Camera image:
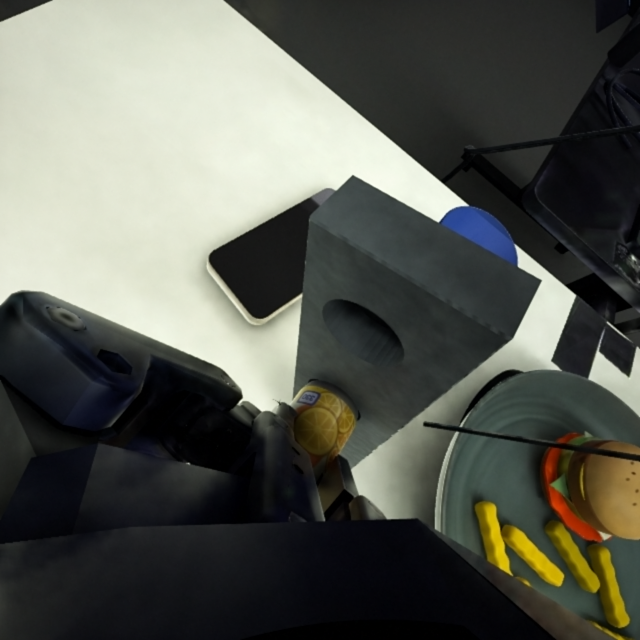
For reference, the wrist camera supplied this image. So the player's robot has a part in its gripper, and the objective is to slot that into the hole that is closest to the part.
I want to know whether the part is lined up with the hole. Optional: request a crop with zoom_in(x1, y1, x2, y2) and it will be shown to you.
zoom_in(260, 320, 390, 450)
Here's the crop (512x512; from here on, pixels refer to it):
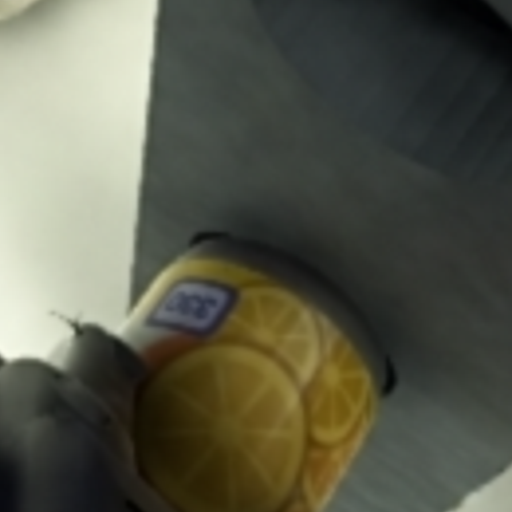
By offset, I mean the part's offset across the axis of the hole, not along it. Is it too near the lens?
Yes
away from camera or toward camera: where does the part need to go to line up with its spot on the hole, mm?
away from camera, 6.5 mm
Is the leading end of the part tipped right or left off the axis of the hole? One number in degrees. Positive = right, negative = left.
-2
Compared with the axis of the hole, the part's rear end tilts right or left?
Right
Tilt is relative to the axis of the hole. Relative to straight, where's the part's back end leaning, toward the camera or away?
It's leaning toward the camera.
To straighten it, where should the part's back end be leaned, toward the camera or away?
It should be leaned away from the camera.
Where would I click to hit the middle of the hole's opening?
[290, 315]
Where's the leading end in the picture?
[281, 323]
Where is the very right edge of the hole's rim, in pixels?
[392, 392]
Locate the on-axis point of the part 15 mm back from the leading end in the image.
[212, 426]
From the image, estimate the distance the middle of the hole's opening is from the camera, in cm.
17.5 cm
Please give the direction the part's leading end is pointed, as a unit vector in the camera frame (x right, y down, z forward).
[0.50, -0.57, 0.65]
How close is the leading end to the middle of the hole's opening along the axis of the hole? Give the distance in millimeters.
3.5 mm
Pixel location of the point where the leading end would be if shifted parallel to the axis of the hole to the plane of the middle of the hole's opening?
[299, 299]
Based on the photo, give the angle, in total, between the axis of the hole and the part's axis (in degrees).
14
